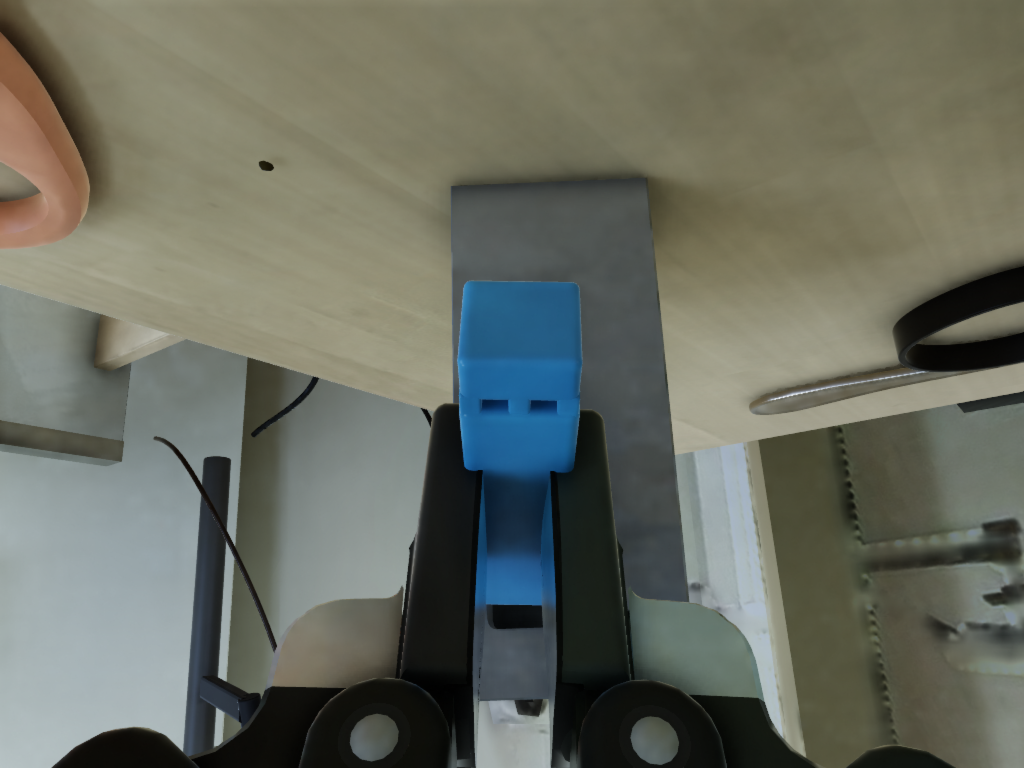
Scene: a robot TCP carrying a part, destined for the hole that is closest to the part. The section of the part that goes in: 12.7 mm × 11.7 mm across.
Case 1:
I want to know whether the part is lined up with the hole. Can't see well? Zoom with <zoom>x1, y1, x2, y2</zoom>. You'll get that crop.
<zoom>290, 400, 640, 750</zoom>
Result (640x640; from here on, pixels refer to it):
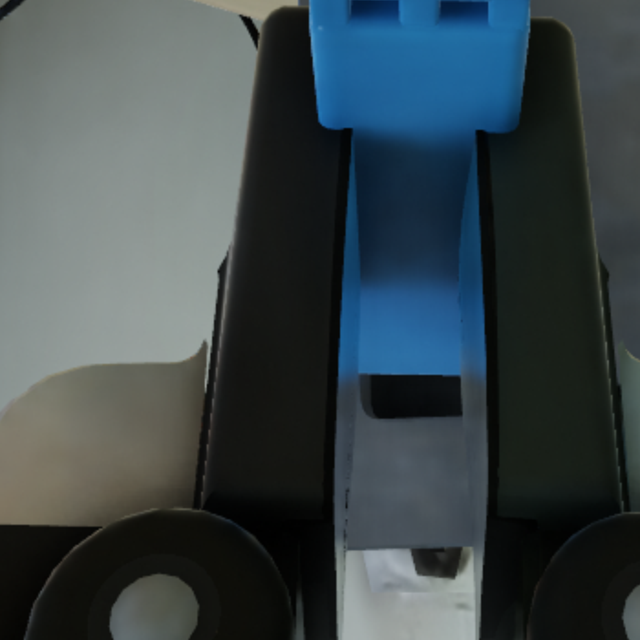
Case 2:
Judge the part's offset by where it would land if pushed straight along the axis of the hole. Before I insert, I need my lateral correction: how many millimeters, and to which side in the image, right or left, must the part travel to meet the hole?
2.7 mm, right
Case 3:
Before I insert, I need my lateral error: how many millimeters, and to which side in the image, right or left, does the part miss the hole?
2.7 mm, left
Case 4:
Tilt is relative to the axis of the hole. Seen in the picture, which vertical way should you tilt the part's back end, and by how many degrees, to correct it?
Down, 18.9°
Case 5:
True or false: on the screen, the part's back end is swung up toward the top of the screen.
True
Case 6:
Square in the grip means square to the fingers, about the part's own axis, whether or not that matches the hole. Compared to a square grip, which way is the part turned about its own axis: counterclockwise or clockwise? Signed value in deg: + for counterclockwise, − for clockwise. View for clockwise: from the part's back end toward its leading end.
0.3
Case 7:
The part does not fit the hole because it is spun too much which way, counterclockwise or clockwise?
clockwise
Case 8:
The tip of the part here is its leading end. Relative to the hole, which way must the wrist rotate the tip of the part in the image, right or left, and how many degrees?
Right, 1.6 degrees
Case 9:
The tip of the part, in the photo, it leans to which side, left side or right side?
left
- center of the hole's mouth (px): (448, 328)
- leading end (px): (417, 317)
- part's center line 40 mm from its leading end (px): (423, 66)
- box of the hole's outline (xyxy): [357, 241, 542, 419]
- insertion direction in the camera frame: [0.03, 0.31, 0.95]
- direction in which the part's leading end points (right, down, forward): [0.00, 0.60, 0.80]
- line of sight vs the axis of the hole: 3.7 degrees
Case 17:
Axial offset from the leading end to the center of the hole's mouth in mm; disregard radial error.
Hard to tell from nearly end-on: roughly 7 to 22 mm. A side view would settle it.
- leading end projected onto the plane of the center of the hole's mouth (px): (419, 327)
